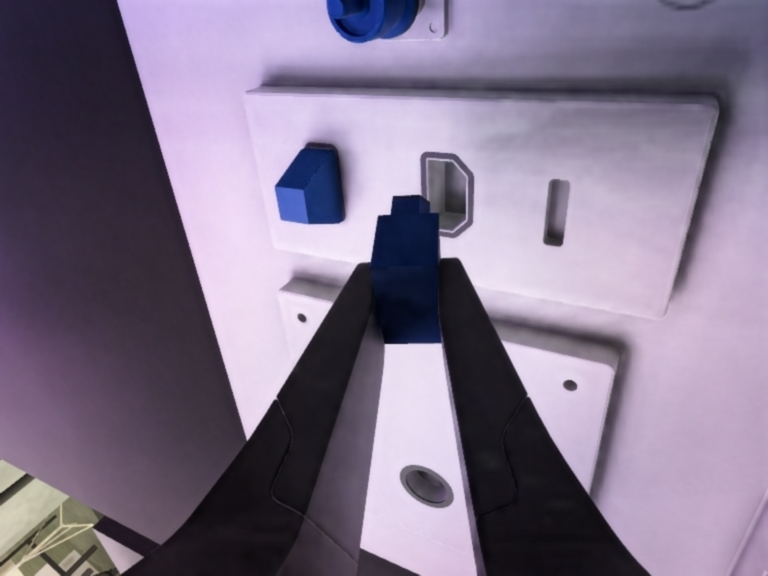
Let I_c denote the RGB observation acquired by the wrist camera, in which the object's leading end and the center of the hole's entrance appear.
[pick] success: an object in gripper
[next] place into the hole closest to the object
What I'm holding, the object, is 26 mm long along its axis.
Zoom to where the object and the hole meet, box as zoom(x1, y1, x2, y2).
zoom(310, 100, 530, 320)
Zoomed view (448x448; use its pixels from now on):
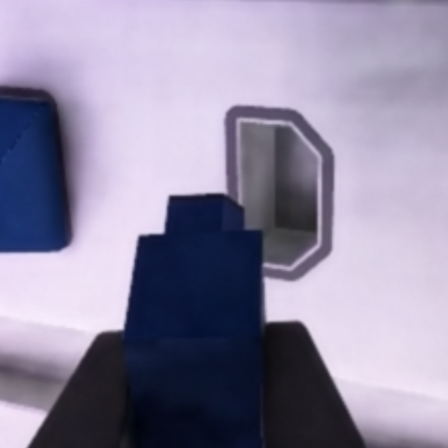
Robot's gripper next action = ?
Tilt the object's rear end 22 degrees to the left and 10 degrees toward the top of the picture, pivoting on its leading end. Then push it straight in.
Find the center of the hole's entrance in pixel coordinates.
[278, 198]
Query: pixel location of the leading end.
[211, 256]
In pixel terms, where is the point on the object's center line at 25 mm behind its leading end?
[200, 415]
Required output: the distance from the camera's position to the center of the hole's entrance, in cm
13.4 cm
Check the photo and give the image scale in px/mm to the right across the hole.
7.6
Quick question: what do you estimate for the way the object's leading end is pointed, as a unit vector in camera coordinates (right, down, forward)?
[0.08, -0.69, 0.72]
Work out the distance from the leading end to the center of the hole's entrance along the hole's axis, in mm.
19.4 mm
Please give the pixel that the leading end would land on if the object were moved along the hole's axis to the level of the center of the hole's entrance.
[274, 195]
